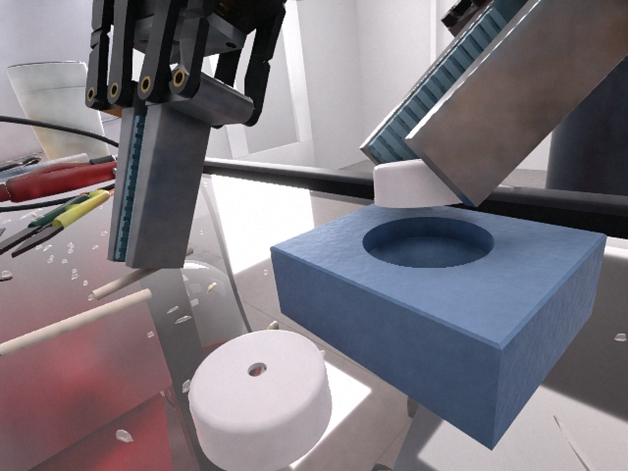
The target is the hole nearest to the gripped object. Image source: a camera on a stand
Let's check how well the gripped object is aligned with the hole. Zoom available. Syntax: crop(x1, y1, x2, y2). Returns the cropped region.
crop(310, 80, 540, 310)
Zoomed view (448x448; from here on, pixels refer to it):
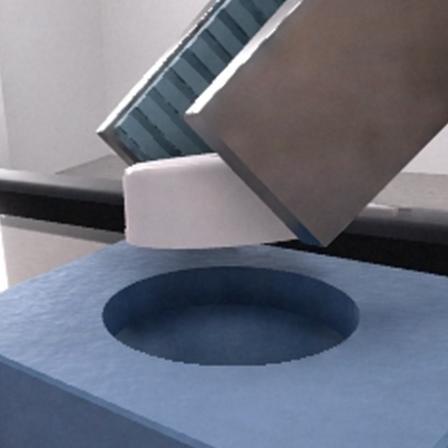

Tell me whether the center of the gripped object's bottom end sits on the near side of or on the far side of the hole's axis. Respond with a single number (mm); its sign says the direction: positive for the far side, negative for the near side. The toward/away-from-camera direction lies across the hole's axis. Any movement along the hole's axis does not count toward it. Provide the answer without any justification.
+11.5

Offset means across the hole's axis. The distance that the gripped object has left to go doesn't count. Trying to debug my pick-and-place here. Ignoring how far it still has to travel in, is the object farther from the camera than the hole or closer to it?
Farther

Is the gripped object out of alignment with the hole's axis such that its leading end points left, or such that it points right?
right

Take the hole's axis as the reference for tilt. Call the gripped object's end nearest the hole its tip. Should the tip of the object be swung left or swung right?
It should be swung left.

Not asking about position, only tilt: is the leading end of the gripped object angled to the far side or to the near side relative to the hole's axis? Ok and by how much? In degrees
near side, 10°

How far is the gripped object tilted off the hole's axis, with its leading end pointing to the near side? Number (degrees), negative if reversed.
+10

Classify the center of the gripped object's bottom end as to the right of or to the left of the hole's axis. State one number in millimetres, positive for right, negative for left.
+0.3
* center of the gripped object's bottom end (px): (226, 231)
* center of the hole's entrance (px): (224, 308)
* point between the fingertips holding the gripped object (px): (205, 164)
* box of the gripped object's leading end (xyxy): [126, 217, 336, 248]
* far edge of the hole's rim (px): (224, 266)
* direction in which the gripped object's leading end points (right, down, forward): [0.12, 0.97, 0.20]
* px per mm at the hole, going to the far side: 2.8
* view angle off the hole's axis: 66°
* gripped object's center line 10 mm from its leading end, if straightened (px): (226, 166)
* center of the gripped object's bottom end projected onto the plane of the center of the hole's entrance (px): (226, 279)
